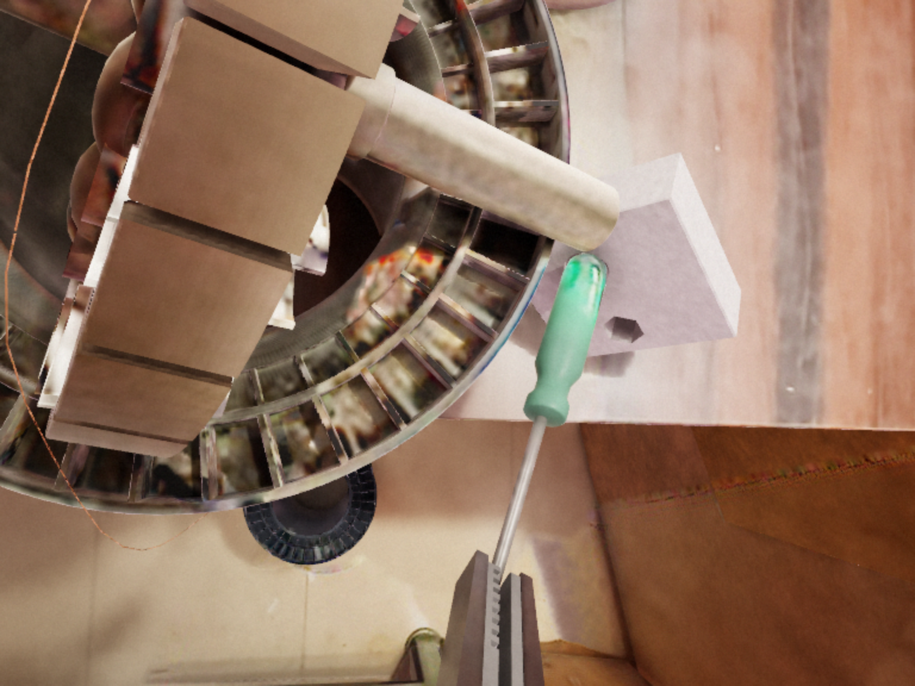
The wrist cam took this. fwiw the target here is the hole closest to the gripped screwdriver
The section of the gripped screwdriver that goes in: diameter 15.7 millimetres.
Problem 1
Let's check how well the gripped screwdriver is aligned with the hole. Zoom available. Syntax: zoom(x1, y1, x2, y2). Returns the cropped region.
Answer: zoom(480, 170, 670, 360)
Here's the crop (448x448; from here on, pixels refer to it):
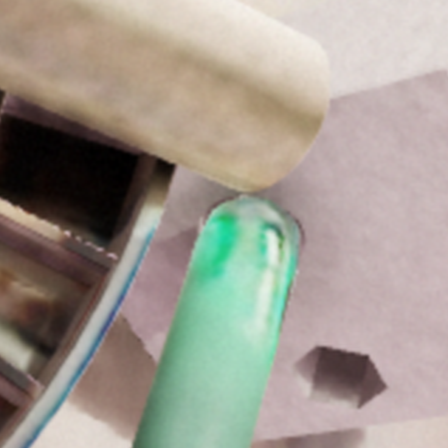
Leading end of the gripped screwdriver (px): [257, 218]
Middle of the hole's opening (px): [251, 235]
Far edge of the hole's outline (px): [241, 271]
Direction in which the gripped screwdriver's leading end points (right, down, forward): [0.31, -0.80, 0.51]
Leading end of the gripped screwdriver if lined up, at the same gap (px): [249, 245]
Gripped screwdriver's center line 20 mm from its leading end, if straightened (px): [229, 311]
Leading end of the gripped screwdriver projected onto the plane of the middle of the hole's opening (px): [260, 209]
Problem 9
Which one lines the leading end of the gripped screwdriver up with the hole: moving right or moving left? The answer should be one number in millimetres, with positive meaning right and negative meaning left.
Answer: -0.1
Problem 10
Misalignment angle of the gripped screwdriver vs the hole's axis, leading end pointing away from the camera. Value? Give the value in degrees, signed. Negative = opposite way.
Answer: -5
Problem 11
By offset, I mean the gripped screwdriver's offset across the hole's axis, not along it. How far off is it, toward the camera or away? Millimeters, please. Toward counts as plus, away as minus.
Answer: +6.1 mm
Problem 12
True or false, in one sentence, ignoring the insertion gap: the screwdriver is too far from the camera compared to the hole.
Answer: False, it is not too far from the camera.
